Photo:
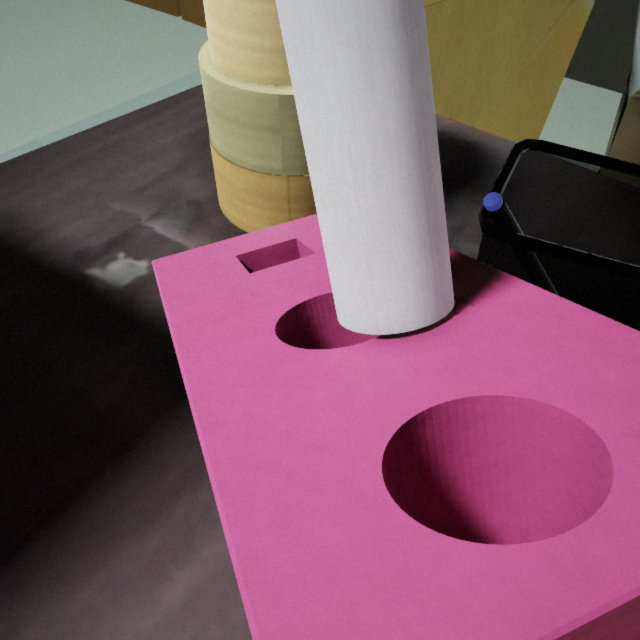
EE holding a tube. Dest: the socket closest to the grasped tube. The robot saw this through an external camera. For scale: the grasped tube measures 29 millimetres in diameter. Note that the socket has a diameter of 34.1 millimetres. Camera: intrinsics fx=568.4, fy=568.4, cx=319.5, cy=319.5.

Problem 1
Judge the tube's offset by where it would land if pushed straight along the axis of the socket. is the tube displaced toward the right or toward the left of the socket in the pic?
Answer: toward the right
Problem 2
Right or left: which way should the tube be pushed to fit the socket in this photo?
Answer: It should be pushed to the left.
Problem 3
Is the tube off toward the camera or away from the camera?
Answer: toward the camera
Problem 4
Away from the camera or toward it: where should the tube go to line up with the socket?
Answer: Away from it
